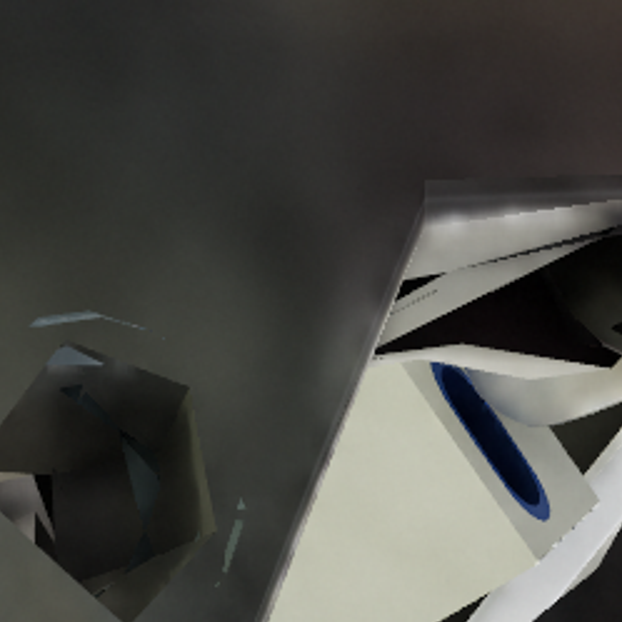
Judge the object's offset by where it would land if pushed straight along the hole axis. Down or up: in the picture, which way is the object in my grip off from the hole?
up

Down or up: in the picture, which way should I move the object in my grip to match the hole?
down

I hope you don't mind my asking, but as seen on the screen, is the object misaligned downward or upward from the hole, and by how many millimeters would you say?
Upward, 9.2 mm

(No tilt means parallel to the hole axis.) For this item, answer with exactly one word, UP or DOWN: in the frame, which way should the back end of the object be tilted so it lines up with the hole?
UP

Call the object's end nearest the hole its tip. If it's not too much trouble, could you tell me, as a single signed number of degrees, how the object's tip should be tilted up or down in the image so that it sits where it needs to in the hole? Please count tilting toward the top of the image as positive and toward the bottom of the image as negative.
-11°

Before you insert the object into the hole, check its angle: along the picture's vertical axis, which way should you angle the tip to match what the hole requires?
Down

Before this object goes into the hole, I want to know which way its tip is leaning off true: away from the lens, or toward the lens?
Away from the lens

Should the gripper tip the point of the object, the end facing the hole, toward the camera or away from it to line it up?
Toward the camera
